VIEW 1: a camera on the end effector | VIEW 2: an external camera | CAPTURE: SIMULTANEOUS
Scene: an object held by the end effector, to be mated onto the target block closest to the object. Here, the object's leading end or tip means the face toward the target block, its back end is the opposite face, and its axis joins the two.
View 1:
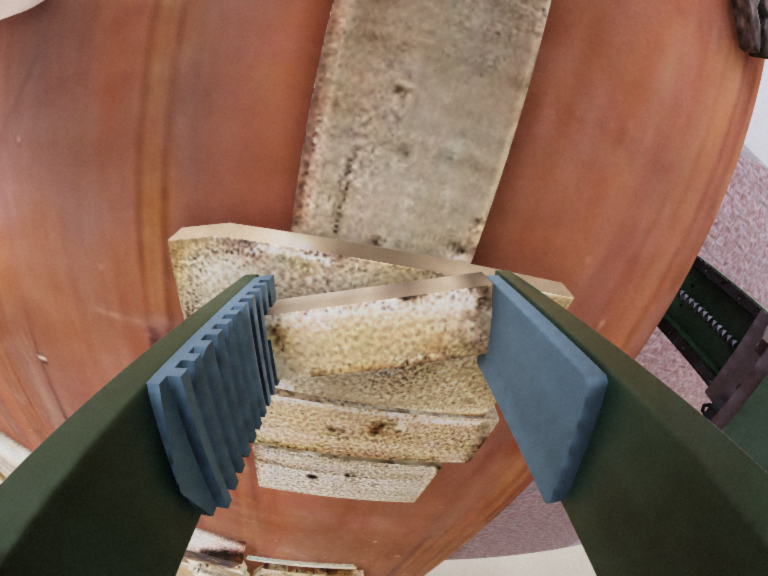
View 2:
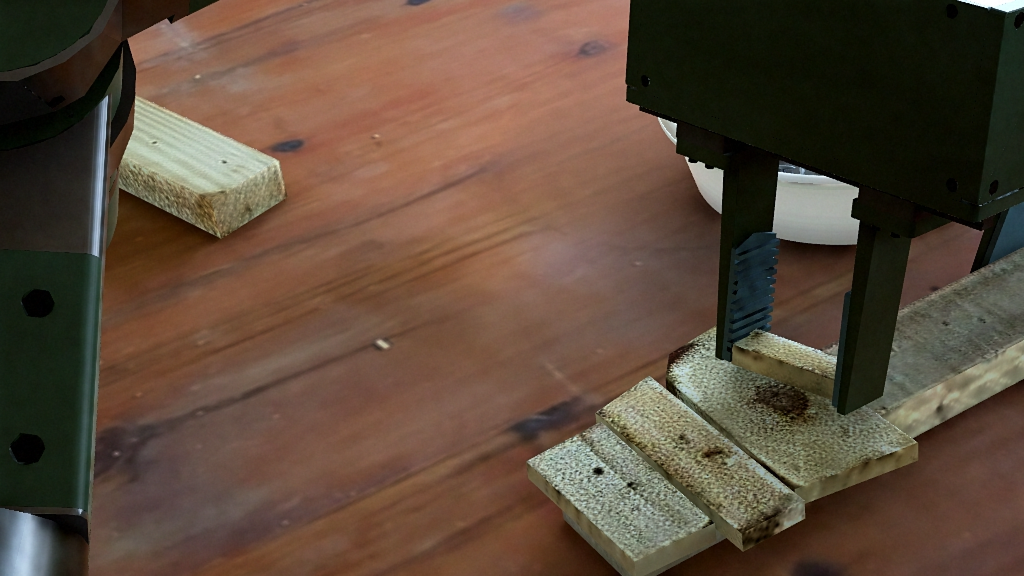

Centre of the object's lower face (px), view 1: [378, 318]
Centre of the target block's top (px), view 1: [363, 340]
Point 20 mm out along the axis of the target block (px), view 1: [362, 398]
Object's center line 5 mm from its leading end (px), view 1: [378, 328]
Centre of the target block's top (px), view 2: [772, 398]
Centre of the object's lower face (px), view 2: [798, 376]
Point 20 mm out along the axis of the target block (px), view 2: [770, 355]
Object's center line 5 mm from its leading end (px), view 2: [799, 364]
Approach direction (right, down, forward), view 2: [0.12, 0.82, 0.56]
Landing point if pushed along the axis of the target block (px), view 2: [799, 387]
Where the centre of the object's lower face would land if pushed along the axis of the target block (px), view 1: [377, 305]

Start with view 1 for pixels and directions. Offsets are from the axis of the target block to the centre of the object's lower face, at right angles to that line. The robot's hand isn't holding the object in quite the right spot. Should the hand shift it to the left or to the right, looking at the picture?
It should shift it to the left.

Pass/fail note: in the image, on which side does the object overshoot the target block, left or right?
Right

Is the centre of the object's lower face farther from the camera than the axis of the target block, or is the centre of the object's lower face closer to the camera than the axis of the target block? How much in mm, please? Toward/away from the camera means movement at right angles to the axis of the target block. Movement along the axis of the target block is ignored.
Closer, 11.0 mm

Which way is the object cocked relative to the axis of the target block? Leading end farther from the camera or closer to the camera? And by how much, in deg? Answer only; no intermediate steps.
Farther, 10 degrees

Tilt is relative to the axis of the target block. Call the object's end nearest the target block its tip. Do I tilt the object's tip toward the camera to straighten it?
Yes.

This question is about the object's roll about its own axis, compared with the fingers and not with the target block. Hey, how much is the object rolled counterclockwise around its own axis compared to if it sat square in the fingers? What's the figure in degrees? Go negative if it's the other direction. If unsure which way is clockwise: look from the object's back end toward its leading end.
7
